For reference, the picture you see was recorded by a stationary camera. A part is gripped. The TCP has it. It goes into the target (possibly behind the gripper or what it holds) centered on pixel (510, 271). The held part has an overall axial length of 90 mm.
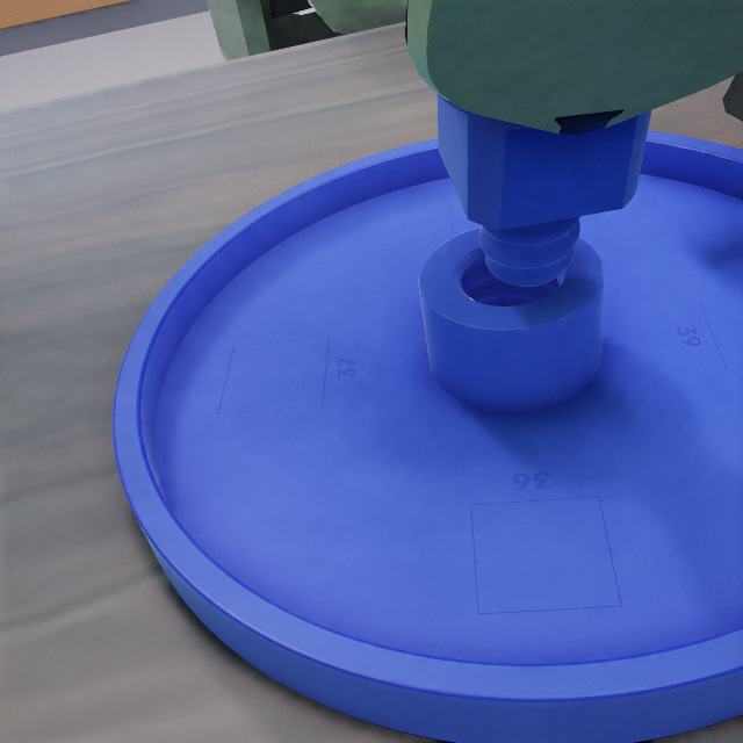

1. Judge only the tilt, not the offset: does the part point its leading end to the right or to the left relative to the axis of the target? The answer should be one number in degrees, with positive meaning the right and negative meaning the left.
-5

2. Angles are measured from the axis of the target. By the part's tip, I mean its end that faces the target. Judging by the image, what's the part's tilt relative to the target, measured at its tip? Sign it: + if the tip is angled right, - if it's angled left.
-5°

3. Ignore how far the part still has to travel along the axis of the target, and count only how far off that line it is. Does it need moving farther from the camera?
Yes.

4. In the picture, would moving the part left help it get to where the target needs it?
Yes

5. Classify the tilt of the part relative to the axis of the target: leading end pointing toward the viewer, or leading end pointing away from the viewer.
Away

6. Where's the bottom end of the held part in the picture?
(524, 265)

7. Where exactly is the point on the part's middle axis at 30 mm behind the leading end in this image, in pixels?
(533, 154)

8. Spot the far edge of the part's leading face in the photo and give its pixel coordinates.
(523, 240)

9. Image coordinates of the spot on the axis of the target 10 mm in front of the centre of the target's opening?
(508, 236)

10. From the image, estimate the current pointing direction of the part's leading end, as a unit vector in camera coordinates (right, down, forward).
[0.07, 0.68, 0.73]

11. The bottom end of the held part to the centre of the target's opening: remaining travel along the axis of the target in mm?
3.8 mm

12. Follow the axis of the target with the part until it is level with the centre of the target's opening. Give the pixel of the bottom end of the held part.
(525, 278)
